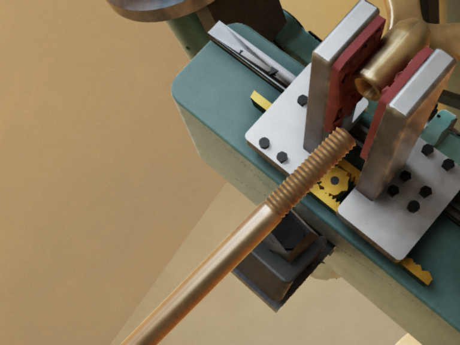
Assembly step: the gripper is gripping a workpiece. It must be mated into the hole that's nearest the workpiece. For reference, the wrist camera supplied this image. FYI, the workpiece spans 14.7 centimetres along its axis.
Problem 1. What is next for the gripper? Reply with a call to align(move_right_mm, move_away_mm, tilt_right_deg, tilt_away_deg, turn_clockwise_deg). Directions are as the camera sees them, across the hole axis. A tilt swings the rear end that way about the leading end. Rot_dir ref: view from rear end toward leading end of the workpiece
align(-4.1, -2.9, 4, -13, 0)
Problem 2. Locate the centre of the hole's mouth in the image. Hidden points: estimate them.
(365, 88)
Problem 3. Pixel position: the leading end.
(348, 134)
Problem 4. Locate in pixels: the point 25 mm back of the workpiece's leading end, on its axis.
(274, 207)
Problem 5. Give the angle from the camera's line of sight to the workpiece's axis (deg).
83 degrees
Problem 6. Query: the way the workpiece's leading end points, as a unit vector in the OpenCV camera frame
[0.70, -0.71, -0.08]
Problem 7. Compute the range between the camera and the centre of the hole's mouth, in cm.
13.4 cm
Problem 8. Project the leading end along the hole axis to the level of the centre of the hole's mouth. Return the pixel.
(375, 103)
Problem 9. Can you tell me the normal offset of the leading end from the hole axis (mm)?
5.0 mm
